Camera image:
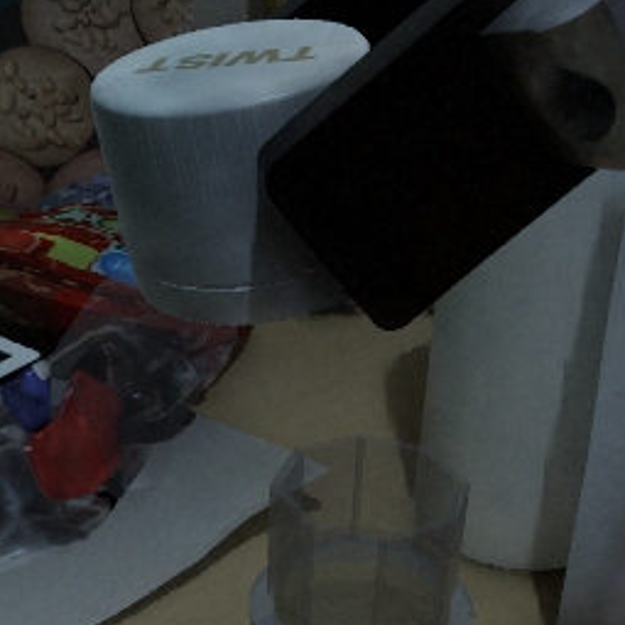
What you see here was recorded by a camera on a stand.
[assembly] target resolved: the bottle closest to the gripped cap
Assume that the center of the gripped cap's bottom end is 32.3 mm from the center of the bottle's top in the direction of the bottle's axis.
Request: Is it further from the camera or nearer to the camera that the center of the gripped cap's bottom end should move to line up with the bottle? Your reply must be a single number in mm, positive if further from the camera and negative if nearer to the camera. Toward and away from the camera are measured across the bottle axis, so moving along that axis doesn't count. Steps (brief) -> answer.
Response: Bottom at (277, 255), bottle at (371, 484)
Gap along the axis ≈ 32.3 mm
Pushed straight on, it lands at (271, 493)
Its miss has a component of 14.0 px nearer to the camera
Scale that way ≈ 4.1 px/mm
Offset = 14.0 / 4.1 = 3.4 mm
=> 3.4
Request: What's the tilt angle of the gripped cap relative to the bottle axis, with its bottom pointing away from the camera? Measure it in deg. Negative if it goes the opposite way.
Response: 3
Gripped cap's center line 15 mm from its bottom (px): (246, 124)
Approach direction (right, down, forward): [-0.12, 0.82, 0.56]
